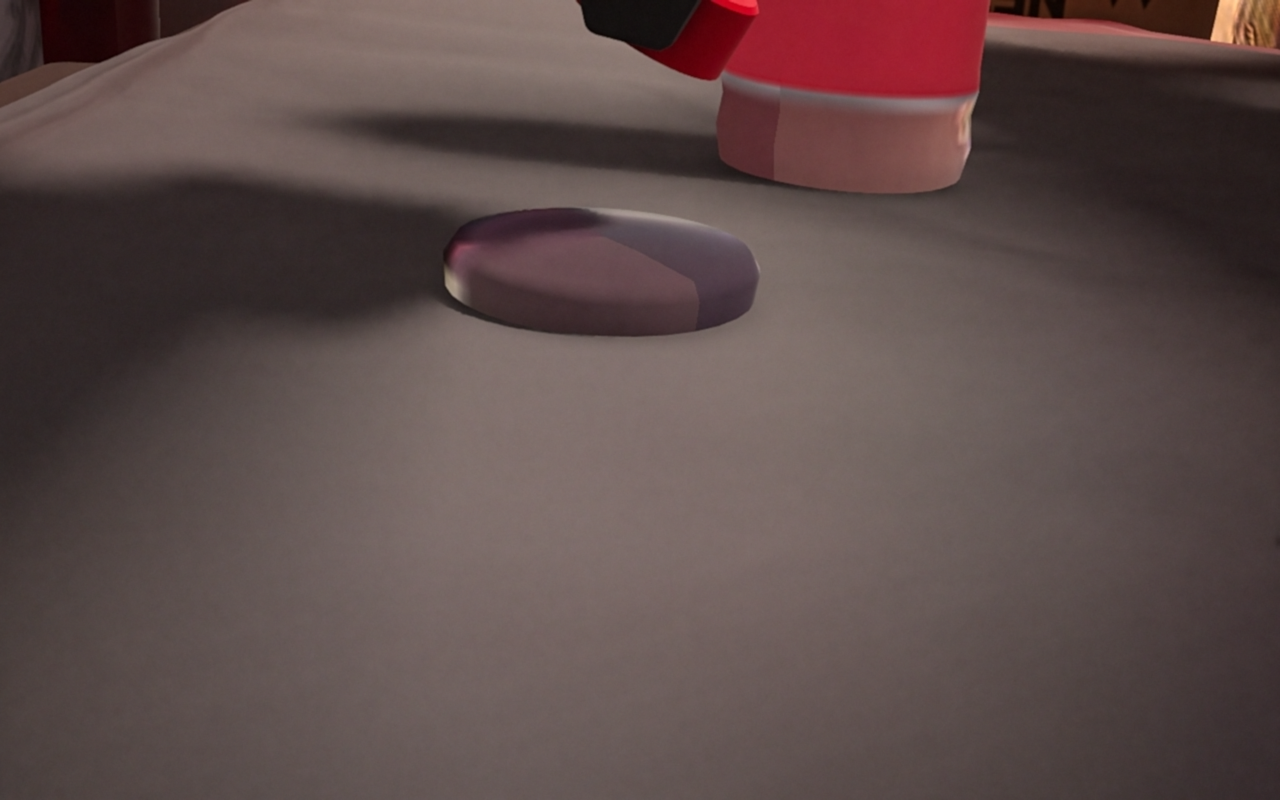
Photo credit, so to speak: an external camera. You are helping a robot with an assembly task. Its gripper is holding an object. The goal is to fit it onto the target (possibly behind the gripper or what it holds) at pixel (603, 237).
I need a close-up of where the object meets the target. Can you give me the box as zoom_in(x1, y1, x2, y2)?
zoom_in(190, 0, 880, 690)
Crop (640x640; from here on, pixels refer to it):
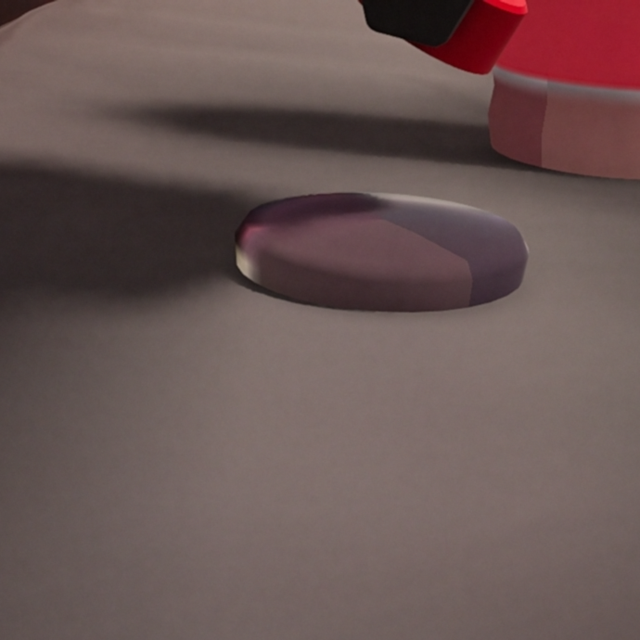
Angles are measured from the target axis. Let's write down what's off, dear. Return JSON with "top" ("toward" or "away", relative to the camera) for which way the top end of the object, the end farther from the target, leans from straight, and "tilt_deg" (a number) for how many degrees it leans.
{"top": "toward", "tilt_deg": 8}
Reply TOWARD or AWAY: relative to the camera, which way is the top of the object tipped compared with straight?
TOWARD
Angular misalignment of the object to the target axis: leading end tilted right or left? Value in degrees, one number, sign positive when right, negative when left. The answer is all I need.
-26
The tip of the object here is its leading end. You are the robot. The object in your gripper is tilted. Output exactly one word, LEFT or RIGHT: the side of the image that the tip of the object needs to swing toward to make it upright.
RIGHT
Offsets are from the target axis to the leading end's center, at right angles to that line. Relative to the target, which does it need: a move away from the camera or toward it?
toward
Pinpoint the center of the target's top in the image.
[383, 220]
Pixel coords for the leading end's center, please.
[422, 29]
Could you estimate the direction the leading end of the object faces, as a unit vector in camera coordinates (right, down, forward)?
[-0.50, 0.75, 0.43]
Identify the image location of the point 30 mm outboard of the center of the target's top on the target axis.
[392, 56]
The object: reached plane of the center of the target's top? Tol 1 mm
no
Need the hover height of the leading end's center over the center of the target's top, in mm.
33 mm
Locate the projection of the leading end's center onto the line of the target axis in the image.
[394, 37]
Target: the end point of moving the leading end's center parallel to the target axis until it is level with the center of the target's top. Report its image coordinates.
[411, 202]
